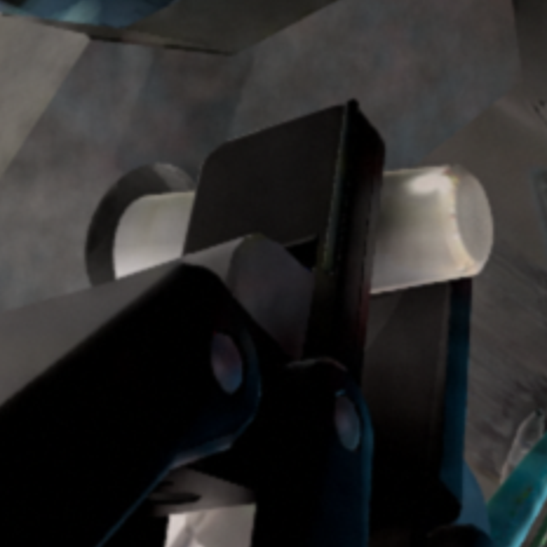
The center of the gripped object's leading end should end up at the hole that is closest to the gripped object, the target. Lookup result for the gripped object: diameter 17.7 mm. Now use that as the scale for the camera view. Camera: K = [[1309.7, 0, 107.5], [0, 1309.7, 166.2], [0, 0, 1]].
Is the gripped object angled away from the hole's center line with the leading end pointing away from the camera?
No
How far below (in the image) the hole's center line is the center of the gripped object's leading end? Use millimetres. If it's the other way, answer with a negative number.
2.6
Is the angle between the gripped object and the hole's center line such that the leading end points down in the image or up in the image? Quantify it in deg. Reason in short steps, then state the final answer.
Leading end at [154, 263]
30 mm back along its center line: [356, 235]
If it were straight, that would be at [320, 334]
The difference has a component of 106.9 px up in the image
At about 8.66 px/mm, that's 106.9 / 8.66 = 12.3 mm
Its rear end leans asin(12.3 / 30) = 24° that way, so its leading end points down in the image
=> Down, 24°
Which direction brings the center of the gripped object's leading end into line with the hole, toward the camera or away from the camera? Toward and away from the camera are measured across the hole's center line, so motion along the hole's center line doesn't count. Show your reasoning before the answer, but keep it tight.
Leading end at [154, 263], hole at [147, 239]
Gap along the axis ≈ 4.2 mm
Pushed straight in, it lands at [134, 254]
Its miss has a component of 6.1 px toward the camera
Scale that way ≈ 5.5 px/mm
Offset = 6.1 / 5.5 = 1.1 mm
=> Away
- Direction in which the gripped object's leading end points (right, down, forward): [-0.77, 0.16, 0.62]
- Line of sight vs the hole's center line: 43°
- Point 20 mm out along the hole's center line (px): [250, 281]
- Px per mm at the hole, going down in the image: 7.4
